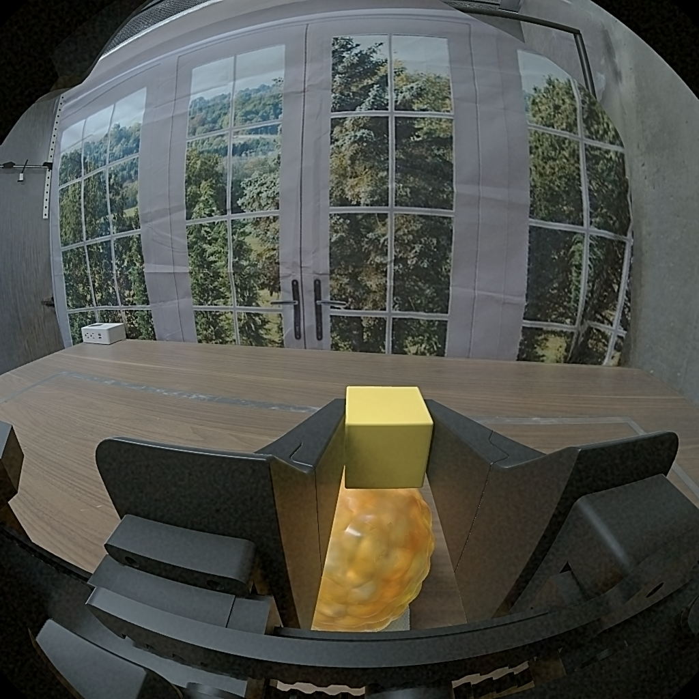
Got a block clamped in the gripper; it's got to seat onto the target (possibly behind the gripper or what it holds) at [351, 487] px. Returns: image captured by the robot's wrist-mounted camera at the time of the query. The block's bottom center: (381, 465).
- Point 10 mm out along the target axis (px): (351, 468)
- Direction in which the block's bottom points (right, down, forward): [-0.01, 0.95, 0.31]
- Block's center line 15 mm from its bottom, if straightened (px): (383, 428)
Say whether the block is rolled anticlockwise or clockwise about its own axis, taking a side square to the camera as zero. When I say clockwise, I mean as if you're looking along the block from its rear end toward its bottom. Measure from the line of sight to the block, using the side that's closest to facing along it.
Anticlockwise
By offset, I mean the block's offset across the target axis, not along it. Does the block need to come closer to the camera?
No.
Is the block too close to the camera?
Yes.
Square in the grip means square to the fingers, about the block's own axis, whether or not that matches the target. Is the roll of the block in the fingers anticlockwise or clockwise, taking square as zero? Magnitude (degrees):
1° anticlockwise
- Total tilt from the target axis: 2°
